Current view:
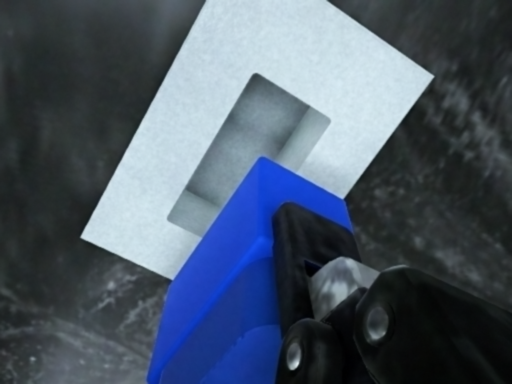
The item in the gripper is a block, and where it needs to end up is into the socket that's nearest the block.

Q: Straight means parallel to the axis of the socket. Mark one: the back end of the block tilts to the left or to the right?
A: left
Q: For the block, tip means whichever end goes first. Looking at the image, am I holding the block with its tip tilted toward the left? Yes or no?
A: No
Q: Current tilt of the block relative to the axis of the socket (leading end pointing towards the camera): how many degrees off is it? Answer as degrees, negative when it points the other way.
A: 9
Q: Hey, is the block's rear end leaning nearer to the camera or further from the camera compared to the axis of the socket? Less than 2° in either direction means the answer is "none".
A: Further
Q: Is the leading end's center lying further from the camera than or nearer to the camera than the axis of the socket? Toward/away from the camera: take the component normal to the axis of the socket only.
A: Further
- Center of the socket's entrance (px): (246, 171)
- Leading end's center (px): (251, 247)
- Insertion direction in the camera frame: [-0.06, -0.40, 0.92]
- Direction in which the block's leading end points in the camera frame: [0.01, -0.54, 0.84]
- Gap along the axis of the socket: 2.4 cm
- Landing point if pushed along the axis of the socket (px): (247, 215)
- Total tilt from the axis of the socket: 10°
